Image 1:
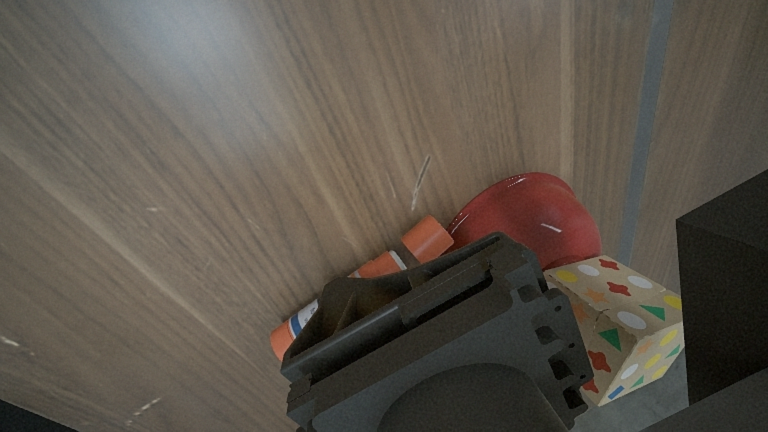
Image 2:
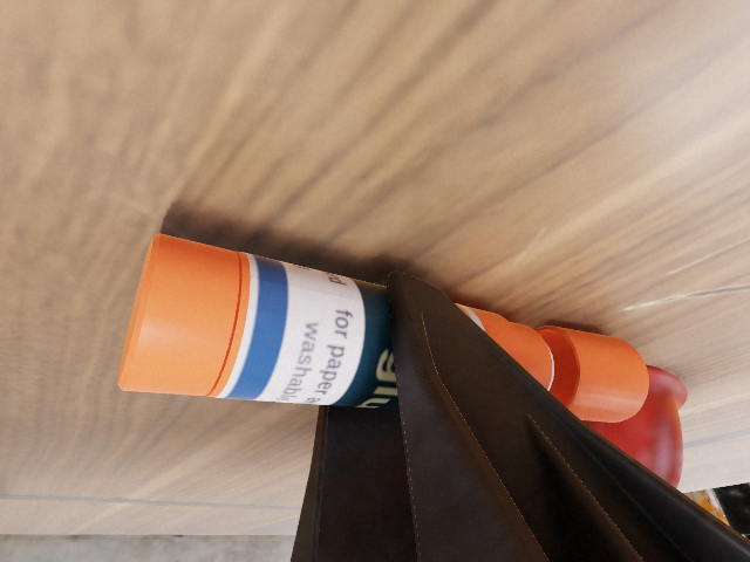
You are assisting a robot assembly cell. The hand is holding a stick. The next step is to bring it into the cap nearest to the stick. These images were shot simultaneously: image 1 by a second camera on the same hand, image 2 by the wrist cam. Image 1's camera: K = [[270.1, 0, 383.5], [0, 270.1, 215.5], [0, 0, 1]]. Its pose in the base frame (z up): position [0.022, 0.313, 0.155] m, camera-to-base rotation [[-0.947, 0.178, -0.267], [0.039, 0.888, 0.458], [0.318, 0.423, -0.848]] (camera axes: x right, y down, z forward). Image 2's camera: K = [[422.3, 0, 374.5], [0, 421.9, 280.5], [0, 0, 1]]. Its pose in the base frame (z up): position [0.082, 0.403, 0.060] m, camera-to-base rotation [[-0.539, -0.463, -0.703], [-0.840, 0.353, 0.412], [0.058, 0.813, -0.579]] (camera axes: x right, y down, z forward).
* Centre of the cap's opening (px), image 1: (413, 252)
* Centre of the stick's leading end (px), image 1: (401, 261)
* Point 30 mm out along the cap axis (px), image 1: (380, 280)
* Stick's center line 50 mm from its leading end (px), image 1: (340, 306)
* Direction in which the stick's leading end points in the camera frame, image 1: [0.81, -0.57, 0.11]
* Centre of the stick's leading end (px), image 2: (523, 368)
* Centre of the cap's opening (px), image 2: (544, 370)
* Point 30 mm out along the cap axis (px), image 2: (454, 358)
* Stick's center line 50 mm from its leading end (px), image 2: (369, 344)
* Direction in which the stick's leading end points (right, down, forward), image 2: [0.84, 0.21, 0.50]
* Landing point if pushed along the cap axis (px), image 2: (551, 371)
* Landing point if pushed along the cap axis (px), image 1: (412, 252)

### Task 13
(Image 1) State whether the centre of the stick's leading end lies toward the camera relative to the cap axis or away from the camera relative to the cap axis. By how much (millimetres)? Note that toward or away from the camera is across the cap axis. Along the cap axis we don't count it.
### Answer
Toward, 2.6 mm

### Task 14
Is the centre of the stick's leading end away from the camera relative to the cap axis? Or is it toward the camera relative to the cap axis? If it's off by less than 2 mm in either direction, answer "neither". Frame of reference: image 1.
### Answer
Toward

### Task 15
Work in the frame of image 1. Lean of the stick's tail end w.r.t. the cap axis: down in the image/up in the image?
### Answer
Up

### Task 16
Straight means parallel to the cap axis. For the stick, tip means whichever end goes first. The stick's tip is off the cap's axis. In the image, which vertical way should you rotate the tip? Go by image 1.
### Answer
Up

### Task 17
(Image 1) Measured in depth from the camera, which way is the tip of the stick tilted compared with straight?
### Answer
Away from the camera

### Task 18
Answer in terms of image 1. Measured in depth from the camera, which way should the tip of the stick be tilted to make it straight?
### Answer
Toward the camera
